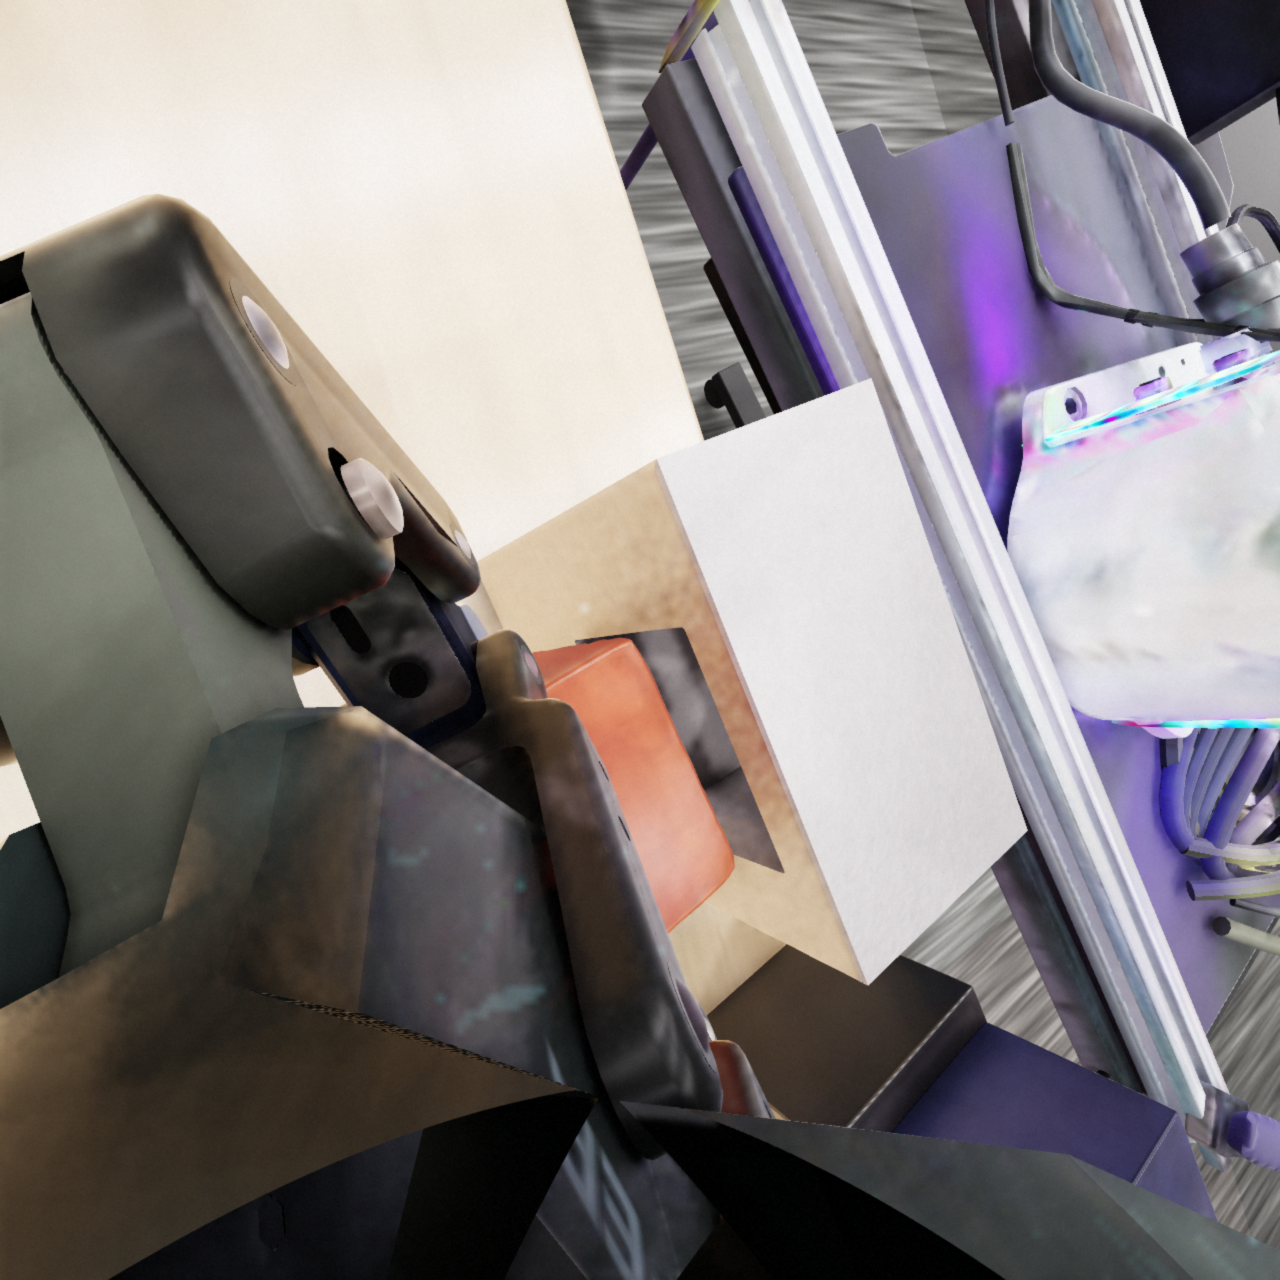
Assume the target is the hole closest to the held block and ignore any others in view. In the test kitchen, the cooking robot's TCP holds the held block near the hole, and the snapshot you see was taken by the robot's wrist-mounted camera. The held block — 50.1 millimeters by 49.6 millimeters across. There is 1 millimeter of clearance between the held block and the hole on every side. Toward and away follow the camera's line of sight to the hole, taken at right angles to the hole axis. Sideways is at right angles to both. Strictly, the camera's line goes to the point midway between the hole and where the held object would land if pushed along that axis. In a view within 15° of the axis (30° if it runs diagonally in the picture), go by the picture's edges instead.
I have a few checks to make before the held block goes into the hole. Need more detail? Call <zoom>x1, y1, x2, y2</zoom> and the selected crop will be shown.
<zoom>390, 450, 960, 1020</zoom>
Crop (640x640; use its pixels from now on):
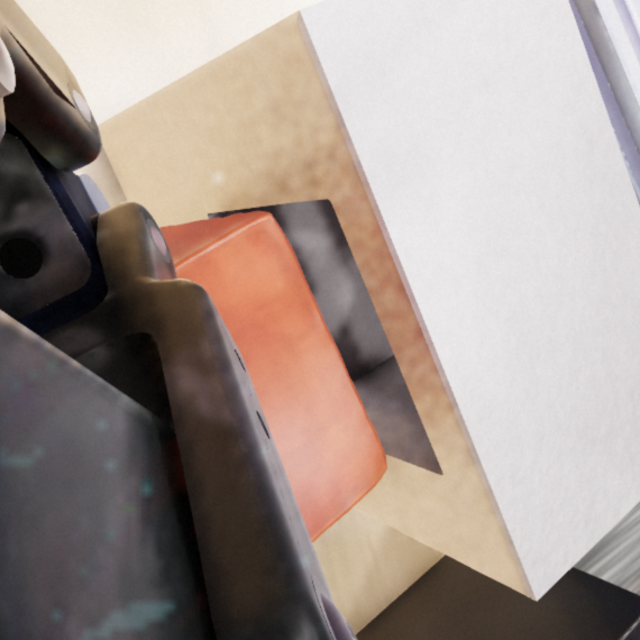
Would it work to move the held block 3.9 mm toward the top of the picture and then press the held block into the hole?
No. That move goes the wrong way. Swing the held block's rear end 3° toward the top of the picture and 4° to the far side, pivoting on its leading end. Shift the held block 3.9 mm toward the bottom of the picture. Then push it straight in.
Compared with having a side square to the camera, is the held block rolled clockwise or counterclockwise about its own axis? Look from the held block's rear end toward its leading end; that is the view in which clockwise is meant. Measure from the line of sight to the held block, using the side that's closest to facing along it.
clockwise
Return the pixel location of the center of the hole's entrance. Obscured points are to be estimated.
[310, 329]
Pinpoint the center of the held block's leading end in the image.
[261, 335]
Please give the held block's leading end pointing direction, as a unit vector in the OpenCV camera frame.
[0.74, -0.43, 0.51]
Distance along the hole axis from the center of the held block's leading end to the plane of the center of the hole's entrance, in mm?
9.4 mm
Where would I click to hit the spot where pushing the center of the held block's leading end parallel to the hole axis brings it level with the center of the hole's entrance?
[299, 312]
